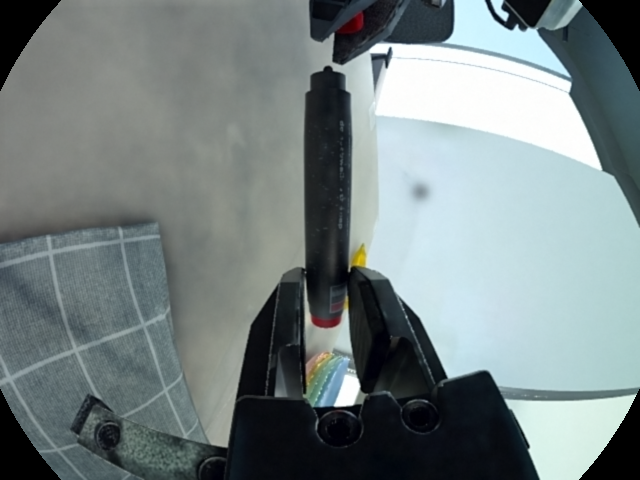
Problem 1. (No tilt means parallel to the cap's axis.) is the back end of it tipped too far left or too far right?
right

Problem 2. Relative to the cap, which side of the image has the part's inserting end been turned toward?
Left

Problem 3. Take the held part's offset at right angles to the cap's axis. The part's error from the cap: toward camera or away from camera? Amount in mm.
Toward camera, 3.3 mm.

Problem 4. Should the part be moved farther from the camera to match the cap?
Yes

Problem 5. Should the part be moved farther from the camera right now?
Yes

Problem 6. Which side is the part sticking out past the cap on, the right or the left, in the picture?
left

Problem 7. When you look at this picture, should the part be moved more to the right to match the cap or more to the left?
right

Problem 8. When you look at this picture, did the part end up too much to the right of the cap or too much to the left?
left
